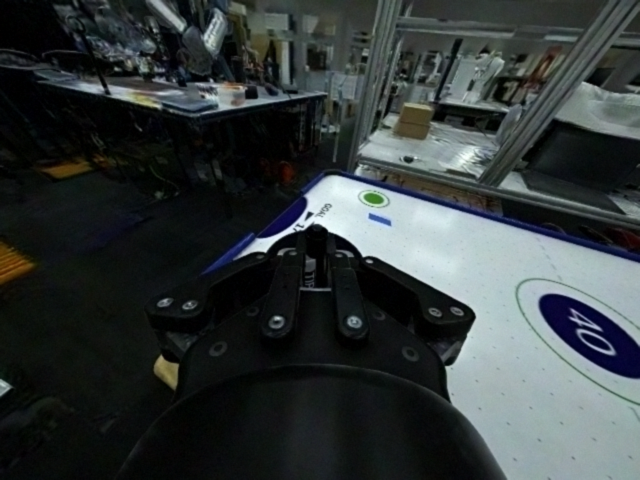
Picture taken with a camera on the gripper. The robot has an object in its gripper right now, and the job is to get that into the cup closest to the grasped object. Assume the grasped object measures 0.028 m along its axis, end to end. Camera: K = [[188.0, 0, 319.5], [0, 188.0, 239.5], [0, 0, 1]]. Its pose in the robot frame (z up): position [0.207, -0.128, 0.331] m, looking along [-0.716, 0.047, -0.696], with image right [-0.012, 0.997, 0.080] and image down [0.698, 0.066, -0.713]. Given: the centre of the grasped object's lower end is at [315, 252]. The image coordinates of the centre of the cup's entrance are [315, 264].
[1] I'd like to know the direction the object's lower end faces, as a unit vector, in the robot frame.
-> [0.02, 0.01, -1.00]
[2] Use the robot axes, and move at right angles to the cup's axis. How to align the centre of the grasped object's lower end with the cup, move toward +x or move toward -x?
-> +x
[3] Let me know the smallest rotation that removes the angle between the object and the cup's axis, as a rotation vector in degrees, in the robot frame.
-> [-1, 1, 0]
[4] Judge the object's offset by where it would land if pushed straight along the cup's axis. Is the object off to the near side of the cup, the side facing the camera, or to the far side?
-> far
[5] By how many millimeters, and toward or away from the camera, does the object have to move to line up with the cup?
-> 9 mm toward the camera.
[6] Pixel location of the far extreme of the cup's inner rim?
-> [318, 230]
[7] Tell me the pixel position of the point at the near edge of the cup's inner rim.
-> [310, 313]
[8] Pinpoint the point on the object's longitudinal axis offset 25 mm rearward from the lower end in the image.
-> [317, 230]
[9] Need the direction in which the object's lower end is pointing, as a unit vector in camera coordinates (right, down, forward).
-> [-0.07, 0.73, 0.68]
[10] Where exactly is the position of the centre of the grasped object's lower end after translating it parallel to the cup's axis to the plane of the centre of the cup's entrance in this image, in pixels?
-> [315, 256]
